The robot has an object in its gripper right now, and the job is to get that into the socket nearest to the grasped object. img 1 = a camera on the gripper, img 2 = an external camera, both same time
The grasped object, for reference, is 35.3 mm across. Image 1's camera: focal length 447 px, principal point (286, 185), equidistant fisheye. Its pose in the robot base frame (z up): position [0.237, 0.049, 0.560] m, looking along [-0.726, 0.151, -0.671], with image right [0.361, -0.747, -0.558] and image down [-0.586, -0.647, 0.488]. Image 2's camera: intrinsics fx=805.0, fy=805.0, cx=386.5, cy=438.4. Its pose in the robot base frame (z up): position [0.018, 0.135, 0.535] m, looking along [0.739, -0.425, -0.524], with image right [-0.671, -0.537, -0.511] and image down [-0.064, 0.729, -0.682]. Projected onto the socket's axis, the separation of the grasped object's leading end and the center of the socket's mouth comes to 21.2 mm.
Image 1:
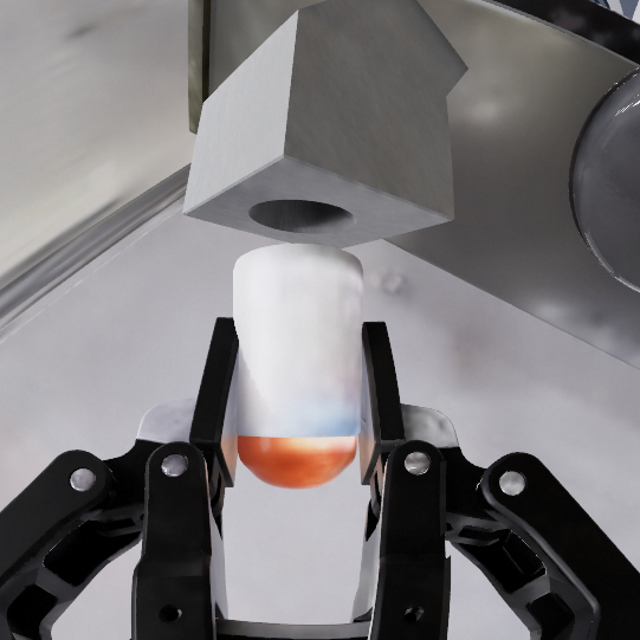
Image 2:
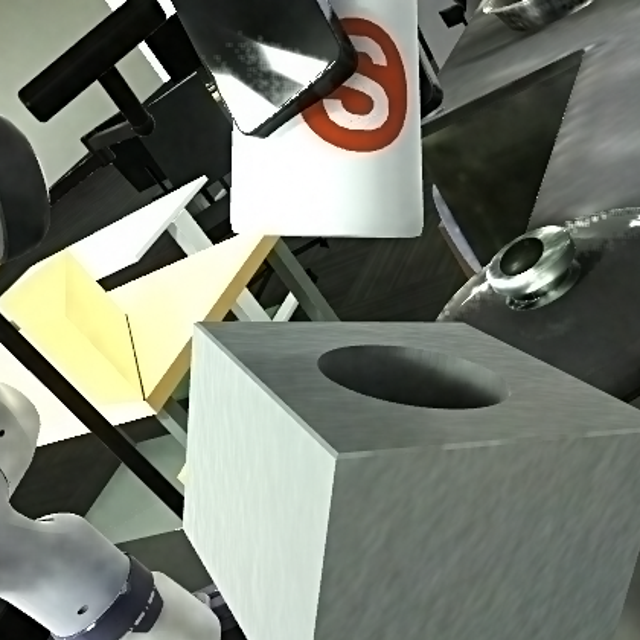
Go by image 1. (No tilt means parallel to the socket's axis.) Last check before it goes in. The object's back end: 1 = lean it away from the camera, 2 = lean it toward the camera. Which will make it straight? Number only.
1
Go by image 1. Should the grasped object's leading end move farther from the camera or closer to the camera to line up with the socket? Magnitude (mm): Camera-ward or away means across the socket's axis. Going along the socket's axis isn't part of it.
Farther, 22 mm
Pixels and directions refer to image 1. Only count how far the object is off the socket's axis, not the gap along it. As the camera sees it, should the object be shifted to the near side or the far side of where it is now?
the far side
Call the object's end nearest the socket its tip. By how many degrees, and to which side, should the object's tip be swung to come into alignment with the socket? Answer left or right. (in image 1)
4 degrees, right
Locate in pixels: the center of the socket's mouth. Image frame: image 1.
(302, 218)
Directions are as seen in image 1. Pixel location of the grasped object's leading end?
(298, 268)
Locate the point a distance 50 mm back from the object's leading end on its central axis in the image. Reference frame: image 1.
(297, 455)
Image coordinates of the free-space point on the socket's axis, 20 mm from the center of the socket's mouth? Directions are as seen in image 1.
(297, 277)
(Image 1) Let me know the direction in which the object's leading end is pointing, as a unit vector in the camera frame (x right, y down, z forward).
[0.01, -0.85, 0.53]
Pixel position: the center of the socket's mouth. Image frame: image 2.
(414, 373)
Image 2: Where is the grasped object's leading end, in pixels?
(327, 235)
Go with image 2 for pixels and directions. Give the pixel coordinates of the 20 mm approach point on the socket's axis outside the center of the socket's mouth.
(431, 266)
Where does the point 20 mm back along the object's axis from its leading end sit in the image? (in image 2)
(327, 121)
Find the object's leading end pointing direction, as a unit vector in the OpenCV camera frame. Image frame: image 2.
[-0.02, 0.97, 0.23]
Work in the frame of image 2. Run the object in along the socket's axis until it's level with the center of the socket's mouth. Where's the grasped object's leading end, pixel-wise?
(315, 345)
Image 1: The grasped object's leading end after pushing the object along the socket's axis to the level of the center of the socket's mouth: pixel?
(304, 195)
